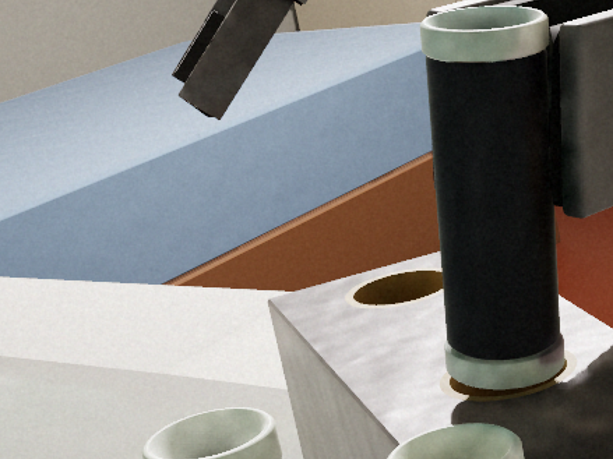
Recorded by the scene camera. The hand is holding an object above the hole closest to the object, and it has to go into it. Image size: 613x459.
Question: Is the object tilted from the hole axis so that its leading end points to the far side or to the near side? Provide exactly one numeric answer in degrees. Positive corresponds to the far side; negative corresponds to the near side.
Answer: 3

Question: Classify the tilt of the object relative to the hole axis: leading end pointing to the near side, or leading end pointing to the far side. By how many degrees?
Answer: Far side, 3°

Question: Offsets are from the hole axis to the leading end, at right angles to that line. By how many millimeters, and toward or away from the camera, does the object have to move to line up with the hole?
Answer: 8.2 mm away from the camera.

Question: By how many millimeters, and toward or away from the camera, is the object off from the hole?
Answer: 8.2 mm toward the camera.

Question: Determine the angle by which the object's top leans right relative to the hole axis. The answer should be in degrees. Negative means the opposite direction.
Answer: 6
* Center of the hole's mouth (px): (508, 372)
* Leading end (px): (505, 365)
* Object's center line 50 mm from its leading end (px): (486, 65)
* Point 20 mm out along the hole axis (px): (487, 260)
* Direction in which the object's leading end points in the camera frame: [0.06, 0.94, 0.34]
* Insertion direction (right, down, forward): [0.17, 0.94, 0.29]
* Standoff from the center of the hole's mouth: 4.4 mm
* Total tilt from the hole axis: 7°
